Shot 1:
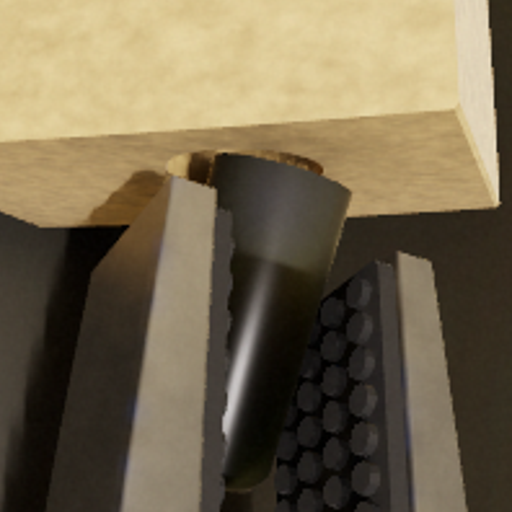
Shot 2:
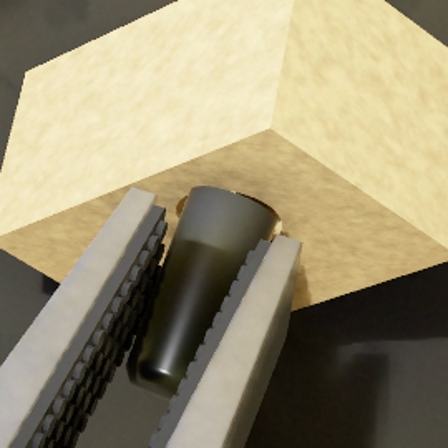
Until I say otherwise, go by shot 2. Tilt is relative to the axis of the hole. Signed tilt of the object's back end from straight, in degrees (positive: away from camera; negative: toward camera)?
+12°
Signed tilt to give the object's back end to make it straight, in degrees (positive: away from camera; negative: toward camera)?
-12°
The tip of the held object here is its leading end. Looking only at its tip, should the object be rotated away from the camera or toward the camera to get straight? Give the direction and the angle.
Away from the camera, 12°
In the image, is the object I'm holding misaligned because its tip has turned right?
Yes
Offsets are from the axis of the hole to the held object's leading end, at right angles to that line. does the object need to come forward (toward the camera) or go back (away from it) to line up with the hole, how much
back, 7.5 mm
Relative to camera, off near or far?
Near
